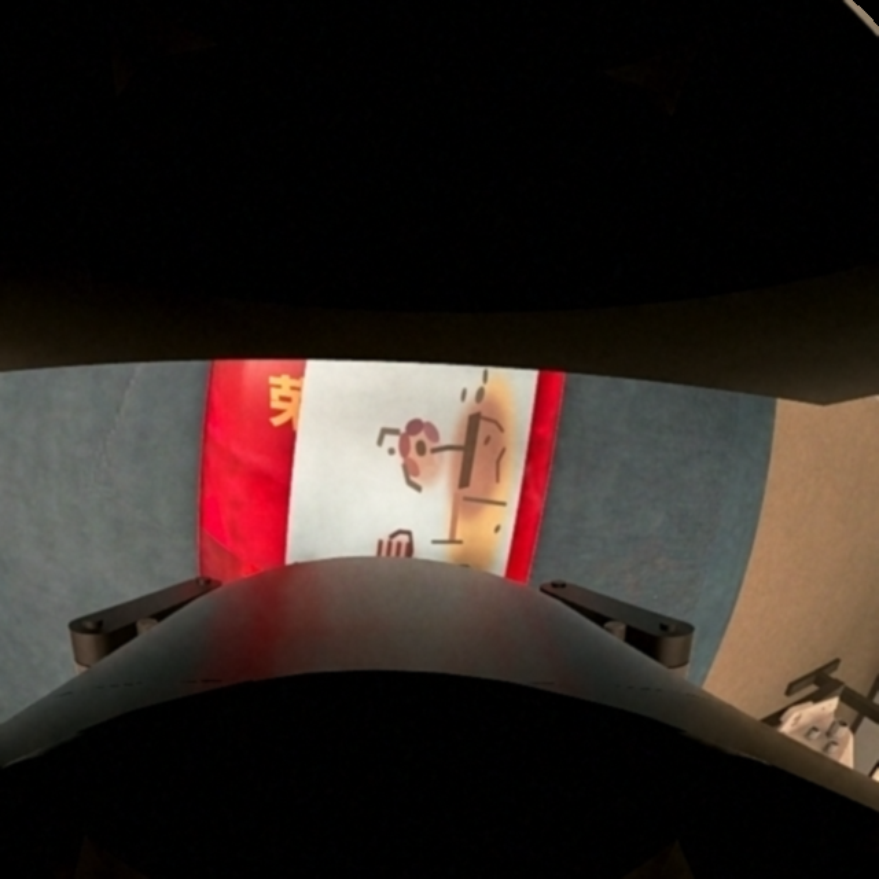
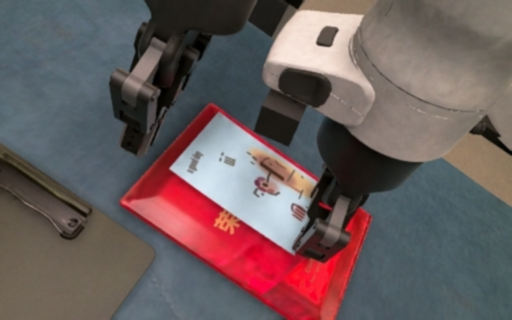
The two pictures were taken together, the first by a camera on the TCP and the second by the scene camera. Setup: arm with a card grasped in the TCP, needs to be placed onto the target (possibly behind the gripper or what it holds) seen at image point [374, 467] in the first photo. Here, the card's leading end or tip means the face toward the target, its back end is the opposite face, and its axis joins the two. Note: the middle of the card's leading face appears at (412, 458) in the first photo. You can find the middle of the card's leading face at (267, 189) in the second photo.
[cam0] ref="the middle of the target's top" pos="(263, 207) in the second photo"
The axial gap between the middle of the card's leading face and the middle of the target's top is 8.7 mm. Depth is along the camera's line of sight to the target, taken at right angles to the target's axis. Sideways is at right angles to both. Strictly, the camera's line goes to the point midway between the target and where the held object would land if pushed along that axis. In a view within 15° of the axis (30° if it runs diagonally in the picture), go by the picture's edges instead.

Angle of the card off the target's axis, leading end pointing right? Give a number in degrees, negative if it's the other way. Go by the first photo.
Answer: 1
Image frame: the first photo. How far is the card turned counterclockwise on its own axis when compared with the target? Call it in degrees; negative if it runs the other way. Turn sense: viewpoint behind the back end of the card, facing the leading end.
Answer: 0
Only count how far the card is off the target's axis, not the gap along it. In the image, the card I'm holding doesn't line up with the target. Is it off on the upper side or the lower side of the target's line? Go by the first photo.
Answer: upper
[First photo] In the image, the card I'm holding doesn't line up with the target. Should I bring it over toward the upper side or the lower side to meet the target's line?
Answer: lower
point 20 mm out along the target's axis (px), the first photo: (373, 475)
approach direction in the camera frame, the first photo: [-0.15, -0.08, 0.99]
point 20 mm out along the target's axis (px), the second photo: (271, 198)
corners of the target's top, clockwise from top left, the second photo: (216, 116), (358, 216), (320, 317), (147, 196)
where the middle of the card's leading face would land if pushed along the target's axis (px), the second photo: (264, 193)
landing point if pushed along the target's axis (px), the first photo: (410, 456)
